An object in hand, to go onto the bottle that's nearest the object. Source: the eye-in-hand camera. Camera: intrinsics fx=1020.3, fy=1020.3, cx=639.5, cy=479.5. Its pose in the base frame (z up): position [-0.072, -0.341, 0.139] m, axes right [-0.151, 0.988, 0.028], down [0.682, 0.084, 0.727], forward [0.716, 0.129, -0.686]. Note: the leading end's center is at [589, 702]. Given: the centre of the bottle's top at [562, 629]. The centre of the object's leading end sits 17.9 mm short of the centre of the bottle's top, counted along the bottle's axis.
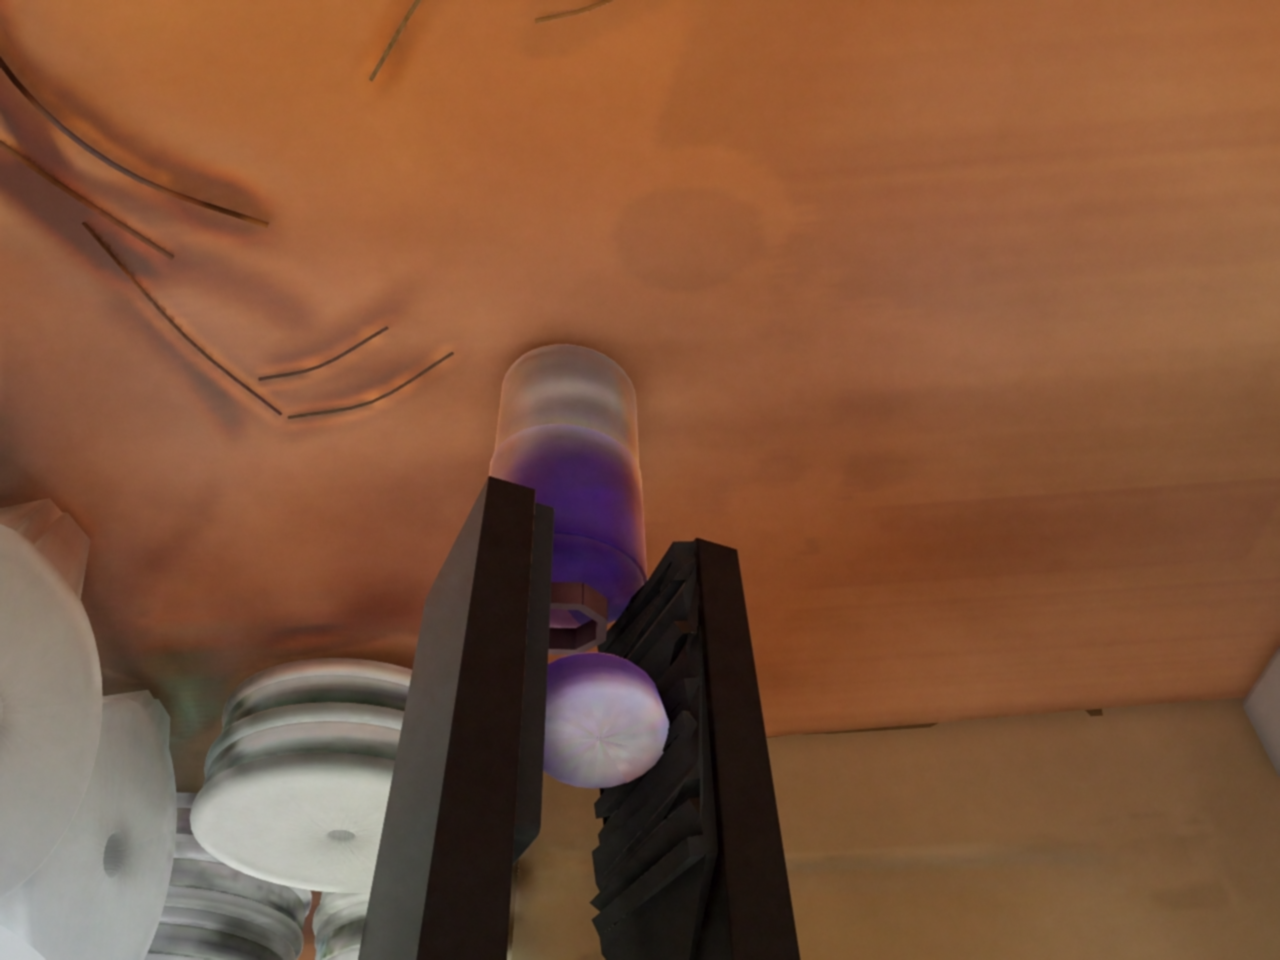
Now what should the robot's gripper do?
Tilt the object's rear end 8.0 deg left and 21.4 deg away from the camera, pivoting on its leading end. Shift the object 4 mm left and 10 mm away from the camera. Then guide it straight on.
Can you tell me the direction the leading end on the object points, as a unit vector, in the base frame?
[0.37, -0.10, -0.92]
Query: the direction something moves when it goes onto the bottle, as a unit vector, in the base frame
[0.00, 0.00, -1.00]
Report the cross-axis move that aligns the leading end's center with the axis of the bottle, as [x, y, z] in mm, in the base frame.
[10.3, -2.9, 0.0]
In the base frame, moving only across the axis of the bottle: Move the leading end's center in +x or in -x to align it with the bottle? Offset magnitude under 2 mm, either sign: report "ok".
+x
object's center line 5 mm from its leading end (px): [595, 728]
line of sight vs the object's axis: 38.4 deg
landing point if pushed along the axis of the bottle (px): [590, 587]
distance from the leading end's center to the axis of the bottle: 11 mm
